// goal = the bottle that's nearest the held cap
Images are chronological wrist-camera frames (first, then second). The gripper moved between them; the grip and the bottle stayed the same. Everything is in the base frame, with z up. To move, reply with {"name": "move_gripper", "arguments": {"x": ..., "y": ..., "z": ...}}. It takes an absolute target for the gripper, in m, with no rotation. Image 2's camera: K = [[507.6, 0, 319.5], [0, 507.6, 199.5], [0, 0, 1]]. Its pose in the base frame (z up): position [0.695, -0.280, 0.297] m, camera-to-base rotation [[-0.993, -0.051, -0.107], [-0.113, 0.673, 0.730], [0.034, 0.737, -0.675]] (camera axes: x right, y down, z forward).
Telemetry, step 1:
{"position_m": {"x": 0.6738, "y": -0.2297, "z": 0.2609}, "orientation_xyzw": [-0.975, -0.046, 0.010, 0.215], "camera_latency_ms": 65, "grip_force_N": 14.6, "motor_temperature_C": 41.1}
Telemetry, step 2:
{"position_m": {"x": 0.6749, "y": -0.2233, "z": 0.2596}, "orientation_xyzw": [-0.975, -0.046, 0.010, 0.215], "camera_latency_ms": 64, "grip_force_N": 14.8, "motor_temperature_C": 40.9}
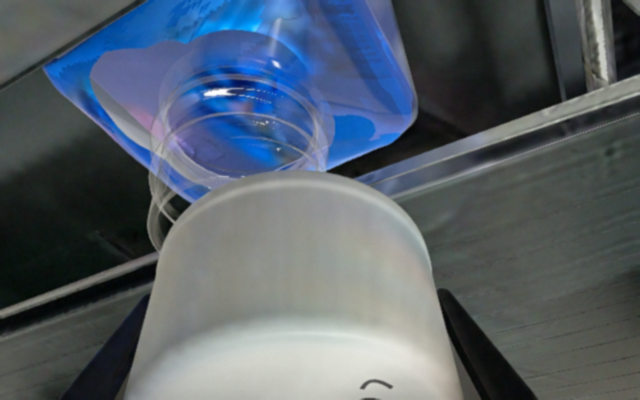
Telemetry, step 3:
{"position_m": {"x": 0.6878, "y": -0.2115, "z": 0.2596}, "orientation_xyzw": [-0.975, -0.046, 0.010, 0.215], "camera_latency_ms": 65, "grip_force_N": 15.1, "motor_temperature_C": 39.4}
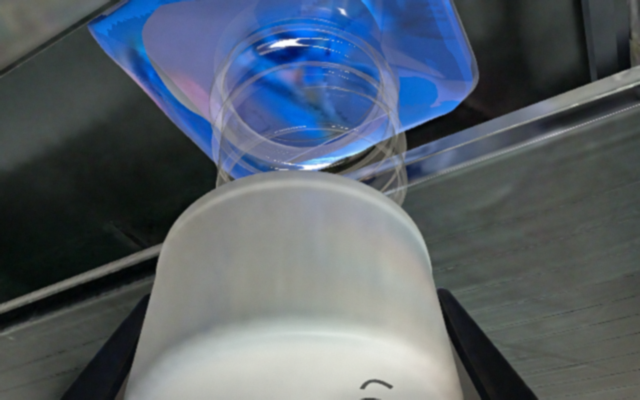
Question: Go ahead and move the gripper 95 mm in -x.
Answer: {"name": "move_gripper", "arguments": {"x": 0.5928, "y": -0.2115, "z": 0.2596}}
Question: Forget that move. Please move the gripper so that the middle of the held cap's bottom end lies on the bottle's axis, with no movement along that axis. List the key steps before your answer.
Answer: Now at {"x": 0.6878, "y": -0.2115, "z": 0.2596}
Move by {"x": -0.0029, "y": -0.0005, "z": 0.0000}
x: 0.6878 - 0.0029 = 0.6849
y: -0.2115 - 0.0005 = -0.2120
z: 0.2596 + 0.0000 = 0.2596
Final answer: {"name": "move_gripper", "arguments": {"x": 0.6849, "y": -0.2120, "z": 0.2596}}
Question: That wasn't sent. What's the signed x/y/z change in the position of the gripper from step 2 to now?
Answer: {"x": 0.0129, "y": 0.0118, "z": 0.0000}
